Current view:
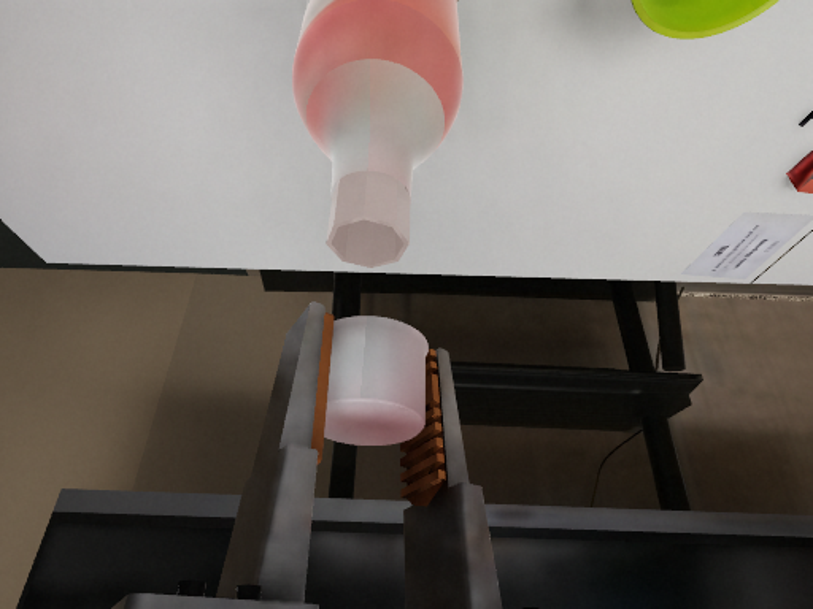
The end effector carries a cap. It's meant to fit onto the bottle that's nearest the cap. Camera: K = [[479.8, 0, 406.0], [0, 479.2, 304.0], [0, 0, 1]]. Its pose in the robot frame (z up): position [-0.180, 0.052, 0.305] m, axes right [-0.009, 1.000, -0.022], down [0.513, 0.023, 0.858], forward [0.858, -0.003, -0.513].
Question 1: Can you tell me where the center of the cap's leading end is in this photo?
[370, 348]

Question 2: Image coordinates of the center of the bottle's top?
[367, 244]

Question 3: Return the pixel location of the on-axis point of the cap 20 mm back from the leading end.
[366, 417]

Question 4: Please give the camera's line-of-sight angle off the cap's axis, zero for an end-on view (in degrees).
60°

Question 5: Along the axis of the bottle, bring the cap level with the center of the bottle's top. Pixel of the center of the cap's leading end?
[376, 258]

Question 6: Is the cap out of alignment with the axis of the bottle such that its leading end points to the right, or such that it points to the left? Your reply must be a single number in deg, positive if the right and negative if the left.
0

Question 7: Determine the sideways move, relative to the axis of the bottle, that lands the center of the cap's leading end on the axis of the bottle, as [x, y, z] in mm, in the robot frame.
[-7.1, -2.4, 0.0]

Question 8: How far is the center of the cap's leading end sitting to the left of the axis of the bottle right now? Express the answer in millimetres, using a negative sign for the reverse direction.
-3.1

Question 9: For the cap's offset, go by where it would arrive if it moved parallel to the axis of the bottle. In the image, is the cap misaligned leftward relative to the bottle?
No

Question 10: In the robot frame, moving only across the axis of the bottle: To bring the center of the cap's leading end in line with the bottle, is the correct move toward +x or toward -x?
-x

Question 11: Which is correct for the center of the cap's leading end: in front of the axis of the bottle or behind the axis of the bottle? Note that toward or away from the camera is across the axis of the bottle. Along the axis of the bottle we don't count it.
behind

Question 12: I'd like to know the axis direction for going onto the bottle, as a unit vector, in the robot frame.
[0.00, 0.00, -1.00]

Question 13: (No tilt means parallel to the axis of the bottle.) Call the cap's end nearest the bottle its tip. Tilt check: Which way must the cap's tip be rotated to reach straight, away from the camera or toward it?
The tip must be rotated 5° toward the camera.
